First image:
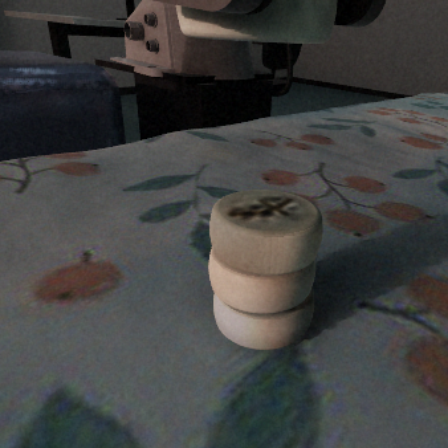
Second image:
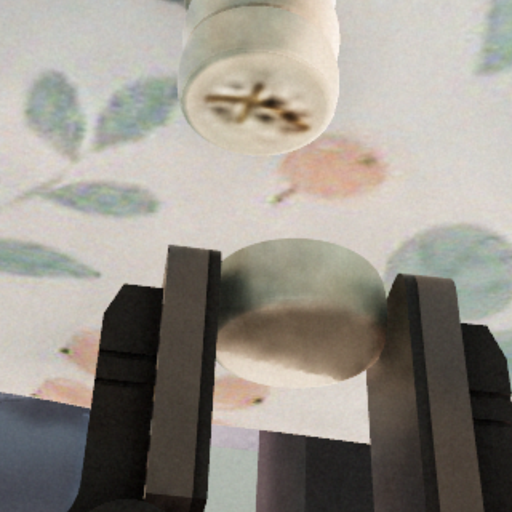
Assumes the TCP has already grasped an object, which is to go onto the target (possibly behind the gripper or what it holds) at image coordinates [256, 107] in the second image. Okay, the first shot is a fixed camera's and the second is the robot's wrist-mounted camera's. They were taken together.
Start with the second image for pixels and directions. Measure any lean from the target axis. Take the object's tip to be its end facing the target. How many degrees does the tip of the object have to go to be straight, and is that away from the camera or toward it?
2°, away from the camera
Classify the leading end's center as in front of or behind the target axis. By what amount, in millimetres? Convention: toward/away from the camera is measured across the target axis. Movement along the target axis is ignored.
0.2 mm behind
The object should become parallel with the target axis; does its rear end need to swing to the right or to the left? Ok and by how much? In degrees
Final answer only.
1° left
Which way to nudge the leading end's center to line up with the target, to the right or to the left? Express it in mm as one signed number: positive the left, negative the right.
6.7
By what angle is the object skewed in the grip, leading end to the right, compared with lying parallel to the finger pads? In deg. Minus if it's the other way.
0
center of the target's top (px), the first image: (267, 208)
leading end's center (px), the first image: (256, 39)
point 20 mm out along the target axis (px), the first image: (273, 112)
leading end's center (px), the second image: (295, 284)
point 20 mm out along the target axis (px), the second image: (250, 211)
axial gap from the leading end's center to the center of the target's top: 32.3 mm
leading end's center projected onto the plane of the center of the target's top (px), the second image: (301, 110)
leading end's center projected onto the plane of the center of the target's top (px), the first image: (250, 218)
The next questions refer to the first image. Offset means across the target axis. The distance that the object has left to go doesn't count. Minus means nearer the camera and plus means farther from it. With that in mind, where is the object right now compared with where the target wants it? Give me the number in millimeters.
-5.7 mm
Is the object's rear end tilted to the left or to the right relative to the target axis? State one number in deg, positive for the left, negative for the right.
2
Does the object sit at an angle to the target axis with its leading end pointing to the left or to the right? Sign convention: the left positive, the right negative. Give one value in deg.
-2
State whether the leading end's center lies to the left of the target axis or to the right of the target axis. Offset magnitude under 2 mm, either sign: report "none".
left
